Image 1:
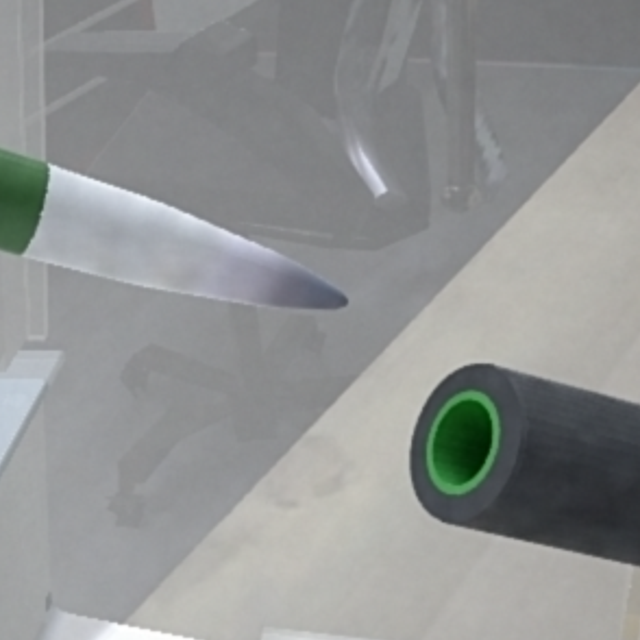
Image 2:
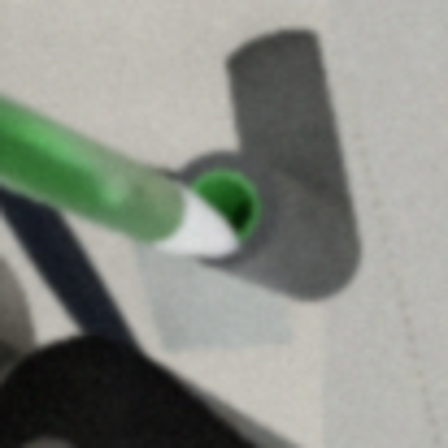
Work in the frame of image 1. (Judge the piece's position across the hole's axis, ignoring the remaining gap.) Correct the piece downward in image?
Yes
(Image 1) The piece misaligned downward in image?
No
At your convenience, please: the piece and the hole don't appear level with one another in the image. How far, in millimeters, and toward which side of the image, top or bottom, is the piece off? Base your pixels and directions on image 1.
Toward the top, 10.4 mm
